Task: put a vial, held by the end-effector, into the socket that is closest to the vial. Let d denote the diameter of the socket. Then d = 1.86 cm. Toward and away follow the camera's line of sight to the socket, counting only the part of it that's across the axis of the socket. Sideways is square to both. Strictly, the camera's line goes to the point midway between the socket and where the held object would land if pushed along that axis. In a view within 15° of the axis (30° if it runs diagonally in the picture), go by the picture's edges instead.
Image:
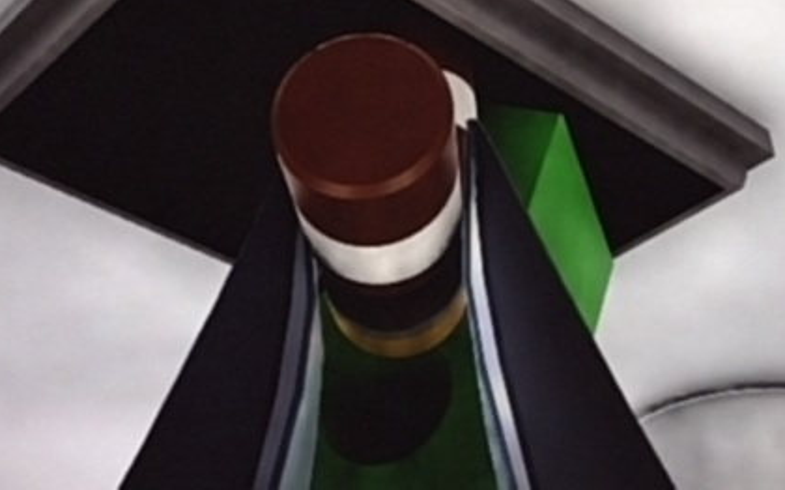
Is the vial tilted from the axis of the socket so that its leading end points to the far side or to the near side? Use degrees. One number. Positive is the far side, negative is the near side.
15.0

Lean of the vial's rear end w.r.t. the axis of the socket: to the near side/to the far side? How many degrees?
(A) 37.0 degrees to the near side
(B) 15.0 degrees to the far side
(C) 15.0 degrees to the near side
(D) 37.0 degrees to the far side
C

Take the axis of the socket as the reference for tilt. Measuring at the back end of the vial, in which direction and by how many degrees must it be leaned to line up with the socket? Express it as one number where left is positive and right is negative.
+5.8°

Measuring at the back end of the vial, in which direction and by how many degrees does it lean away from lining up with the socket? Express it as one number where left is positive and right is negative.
-5.8°
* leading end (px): [398, 286]
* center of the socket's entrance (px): [381, 389]
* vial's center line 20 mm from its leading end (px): [383, 214]
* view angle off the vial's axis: 20.7 degrees
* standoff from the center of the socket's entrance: 23.1 mm
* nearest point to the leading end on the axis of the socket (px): [320, 299]
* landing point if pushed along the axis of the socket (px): [452, 378]
